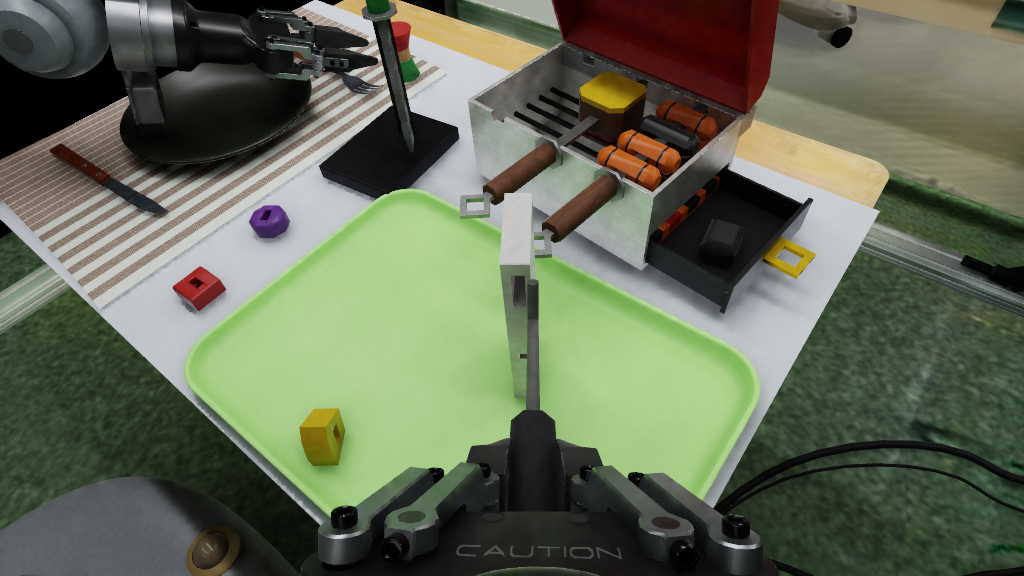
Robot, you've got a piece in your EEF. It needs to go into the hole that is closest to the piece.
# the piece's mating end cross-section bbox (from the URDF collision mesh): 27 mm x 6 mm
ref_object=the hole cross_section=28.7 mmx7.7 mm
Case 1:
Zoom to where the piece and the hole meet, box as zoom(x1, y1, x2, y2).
zoom(380, 180, 730, 530)
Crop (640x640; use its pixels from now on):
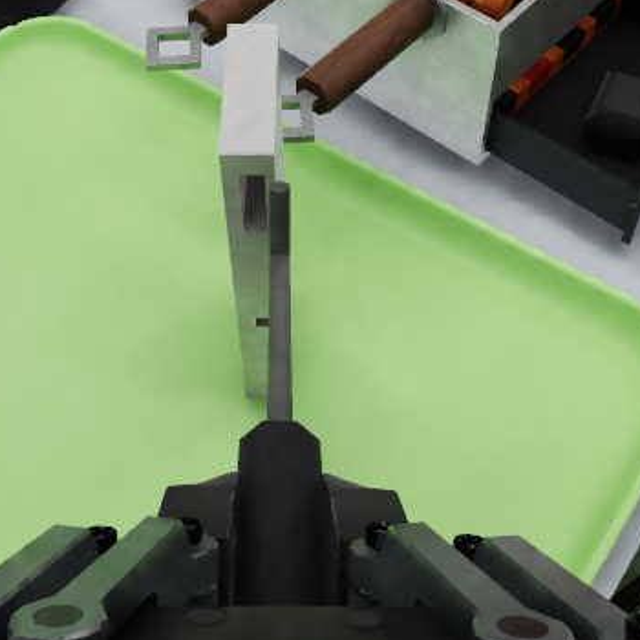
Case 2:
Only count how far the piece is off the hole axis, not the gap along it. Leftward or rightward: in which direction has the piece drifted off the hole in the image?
Rightward
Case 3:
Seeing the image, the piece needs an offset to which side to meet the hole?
The left
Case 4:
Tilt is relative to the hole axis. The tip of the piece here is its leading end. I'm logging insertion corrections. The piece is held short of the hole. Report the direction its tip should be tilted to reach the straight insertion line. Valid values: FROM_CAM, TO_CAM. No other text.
TO_CAM
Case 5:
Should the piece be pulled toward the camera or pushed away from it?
pushed
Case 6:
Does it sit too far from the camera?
No.
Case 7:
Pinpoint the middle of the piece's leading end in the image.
(279, 222)
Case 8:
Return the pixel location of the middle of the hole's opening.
(253, 205)
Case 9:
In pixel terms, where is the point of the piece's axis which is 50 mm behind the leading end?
(279, 314)
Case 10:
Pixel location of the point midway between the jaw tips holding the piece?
(279, 485)
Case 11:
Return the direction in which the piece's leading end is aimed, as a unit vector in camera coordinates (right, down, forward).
[0.03, -0.44, 0.90]
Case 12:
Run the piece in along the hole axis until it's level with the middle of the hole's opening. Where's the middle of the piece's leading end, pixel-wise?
(280, 185)
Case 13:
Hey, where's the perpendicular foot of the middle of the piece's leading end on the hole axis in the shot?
(252, 242)
